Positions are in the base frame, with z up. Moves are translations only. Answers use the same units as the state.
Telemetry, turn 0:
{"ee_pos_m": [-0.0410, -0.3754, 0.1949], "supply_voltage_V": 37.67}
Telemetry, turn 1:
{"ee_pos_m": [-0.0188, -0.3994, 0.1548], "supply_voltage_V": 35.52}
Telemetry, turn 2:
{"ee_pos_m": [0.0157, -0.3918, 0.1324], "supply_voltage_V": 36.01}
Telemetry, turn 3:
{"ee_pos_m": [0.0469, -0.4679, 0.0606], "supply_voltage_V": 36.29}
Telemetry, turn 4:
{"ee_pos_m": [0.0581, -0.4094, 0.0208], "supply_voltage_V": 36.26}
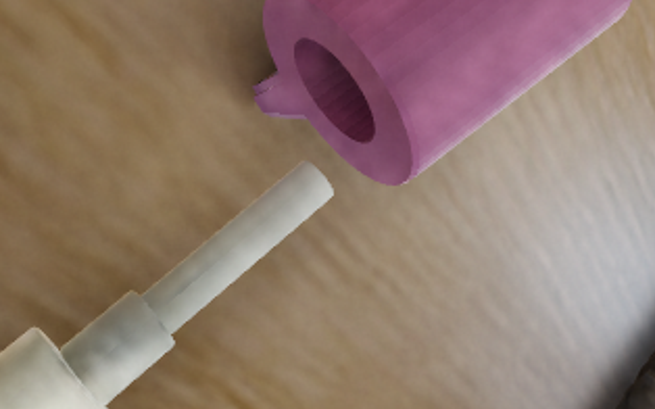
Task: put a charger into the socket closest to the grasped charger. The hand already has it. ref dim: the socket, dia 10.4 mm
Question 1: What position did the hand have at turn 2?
[0.0157, -0.3918, 0.1324]

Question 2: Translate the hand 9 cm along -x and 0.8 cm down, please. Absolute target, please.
[-0.0319, -0.4094, 0.0128]
